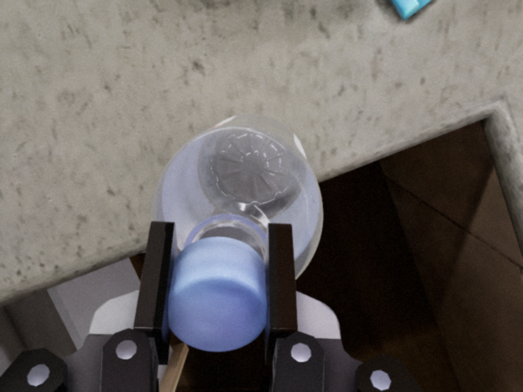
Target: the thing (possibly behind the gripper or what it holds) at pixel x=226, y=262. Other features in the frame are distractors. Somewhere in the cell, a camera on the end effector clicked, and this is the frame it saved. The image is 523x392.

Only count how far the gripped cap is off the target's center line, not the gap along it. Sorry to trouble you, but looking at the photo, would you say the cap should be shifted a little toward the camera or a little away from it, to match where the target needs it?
toward

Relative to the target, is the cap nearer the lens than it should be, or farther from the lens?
Farther

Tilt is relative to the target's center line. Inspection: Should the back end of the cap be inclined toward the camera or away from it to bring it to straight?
The back end should be inclined 17° toward the camera.

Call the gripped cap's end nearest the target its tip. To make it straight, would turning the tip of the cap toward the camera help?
No

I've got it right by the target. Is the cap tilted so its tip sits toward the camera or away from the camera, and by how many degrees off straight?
Tip toward the camera, 17°

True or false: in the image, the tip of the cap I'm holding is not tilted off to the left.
False

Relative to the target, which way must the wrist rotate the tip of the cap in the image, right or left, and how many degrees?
Right, 7 degrees

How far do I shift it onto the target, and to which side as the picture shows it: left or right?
1.1 mm to the right
